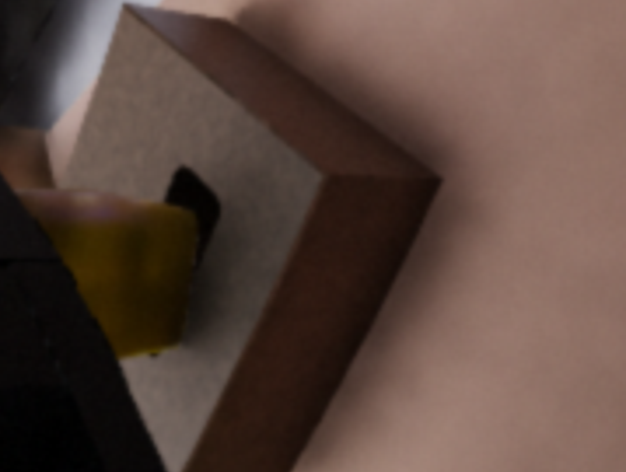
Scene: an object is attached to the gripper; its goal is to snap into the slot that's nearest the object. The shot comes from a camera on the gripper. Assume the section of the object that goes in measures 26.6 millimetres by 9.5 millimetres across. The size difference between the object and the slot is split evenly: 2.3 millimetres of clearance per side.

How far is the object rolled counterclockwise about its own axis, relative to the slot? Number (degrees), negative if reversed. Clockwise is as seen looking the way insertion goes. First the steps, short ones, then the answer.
Across its leading end, its midline runs from (171, 345) to (190, 208)
Matched to the slot, that would run from (158, 333) to (204, 217)
So it's rolled about 22° counterclockwise
=> +22

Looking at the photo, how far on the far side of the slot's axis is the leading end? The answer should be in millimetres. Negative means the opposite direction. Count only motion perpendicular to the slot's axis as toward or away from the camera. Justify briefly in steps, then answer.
Leading end at (181, 277), slot at (168, 263)
Gap along the axis ≈ 0.8 mm
Pushed straight in, it lands at (184, 277)
Its miss has a component of 17.1 px toward the camera
Scale that way ≈ 3.68 px/mm
Offset = 17.1 / 3.68 = 4.6 mm
=> -4.6
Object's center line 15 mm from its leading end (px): (96, 278)
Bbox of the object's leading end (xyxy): [157, 203, 205, 352]
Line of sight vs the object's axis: 57 degrees
